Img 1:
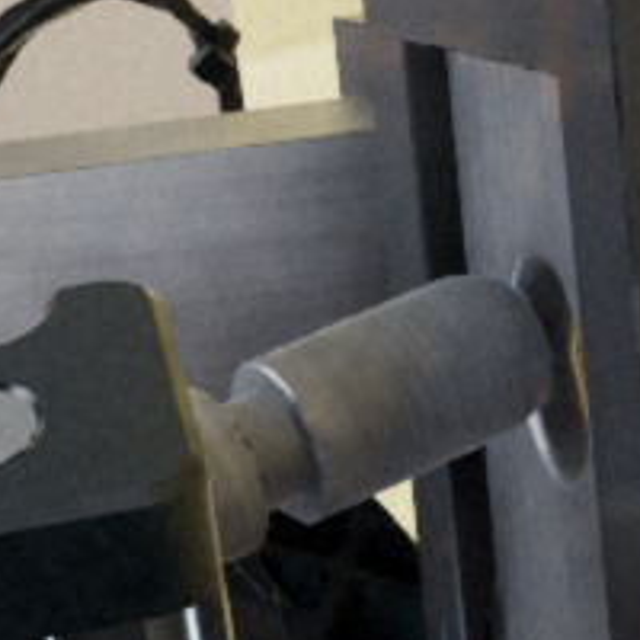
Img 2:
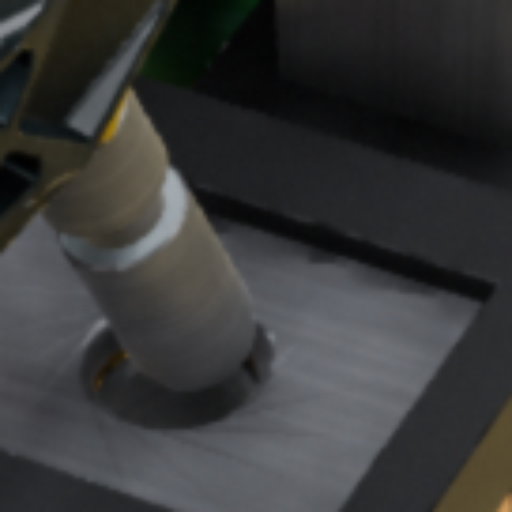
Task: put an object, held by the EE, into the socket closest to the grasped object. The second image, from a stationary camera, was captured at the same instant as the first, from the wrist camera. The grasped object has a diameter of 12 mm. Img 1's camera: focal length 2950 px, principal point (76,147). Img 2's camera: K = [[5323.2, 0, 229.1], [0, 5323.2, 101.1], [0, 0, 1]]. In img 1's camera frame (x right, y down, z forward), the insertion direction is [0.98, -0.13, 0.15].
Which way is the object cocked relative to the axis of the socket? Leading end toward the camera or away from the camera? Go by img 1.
away
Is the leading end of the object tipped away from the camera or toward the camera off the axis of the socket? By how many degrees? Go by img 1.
away, 14 degrees
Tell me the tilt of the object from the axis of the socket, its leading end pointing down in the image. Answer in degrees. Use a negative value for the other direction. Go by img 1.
-14
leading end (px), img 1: (511,339)
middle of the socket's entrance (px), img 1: (547,368)
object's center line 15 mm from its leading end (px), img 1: (338,416)
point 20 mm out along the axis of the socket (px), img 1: (277,408)
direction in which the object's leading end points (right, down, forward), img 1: [0.86, -0.33, 0.39]
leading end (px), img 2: (200,344)
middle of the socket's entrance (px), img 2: (174,361)
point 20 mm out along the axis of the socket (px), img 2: (163,194)
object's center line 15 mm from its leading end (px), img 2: (142,247)
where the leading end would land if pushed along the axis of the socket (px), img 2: (202,363)
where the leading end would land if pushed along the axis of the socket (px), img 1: (541,335)
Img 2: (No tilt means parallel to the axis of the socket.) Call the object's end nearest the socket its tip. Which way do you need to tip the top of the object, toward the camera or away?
away
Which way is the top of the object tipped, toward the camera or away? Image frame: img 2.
toward
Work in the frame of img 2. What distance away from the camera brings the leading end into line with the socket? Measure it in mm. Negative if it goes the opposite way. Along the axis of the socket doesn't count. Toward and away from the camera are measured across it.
0.5
